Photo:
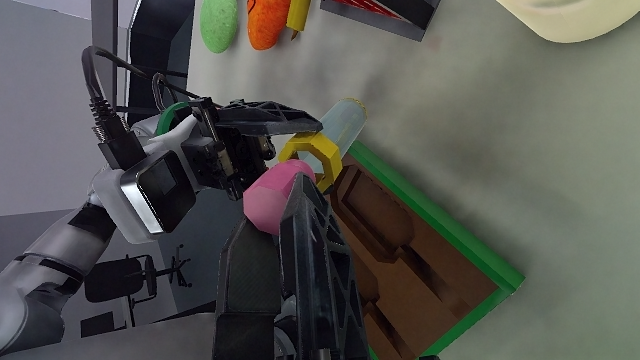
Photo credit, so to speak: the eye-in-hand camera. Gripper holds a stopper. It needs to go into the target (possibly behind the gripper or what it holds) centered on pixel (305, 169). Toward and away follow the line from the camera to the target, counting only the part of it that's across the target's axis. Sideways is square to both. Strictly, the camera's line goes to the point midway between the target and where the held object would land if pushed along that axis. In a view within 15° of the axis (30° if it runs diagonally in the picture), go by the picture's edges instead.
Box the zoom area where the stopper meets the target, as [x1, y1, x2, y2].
[240, 130, 350, 240]
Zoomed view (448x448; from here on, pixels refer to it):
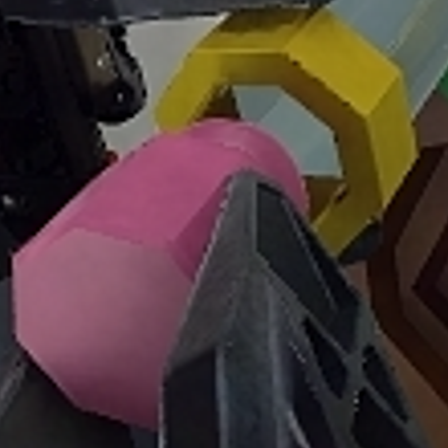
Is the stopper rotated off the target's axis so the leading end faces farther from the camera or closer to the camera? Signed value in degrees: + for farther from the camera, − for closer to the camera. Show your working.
If it were straight, the stopper would be seen about 45° from end-on
It's seen about 35° from end-on
Its tail end leans 45 - 35 = 10° closer to the camera, so its leading end points farther from the camera
=> 10
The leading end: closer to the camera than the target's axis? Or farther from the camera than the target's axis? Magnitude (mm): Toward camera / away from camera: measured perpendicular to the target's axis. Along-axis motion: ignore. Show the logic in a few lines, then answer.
Leading end at x=240, y=181, target at x=265, y=158
Gap along the axis ≈ 7.1 mm
Pushed straight in, it lands at x=263, y=154
Its miss has a component of 2.0 px closer to the camera
Scale that way ≈ 5.0 px/mm
Offset = 2.0 / 5.0 = 0.4 mm
=> 0.4 mm closer
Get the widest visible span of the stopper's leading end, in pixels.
142
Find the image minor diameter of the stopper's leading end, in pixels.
117
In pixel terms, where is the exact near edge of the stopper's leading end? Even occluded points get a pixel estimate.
x=279, y=134
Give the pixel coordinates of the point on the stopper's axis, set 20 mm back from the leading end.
x=183, y=252
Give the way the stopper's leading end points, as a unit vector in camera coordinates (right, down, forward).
[0.29, -0.46, 0.84]
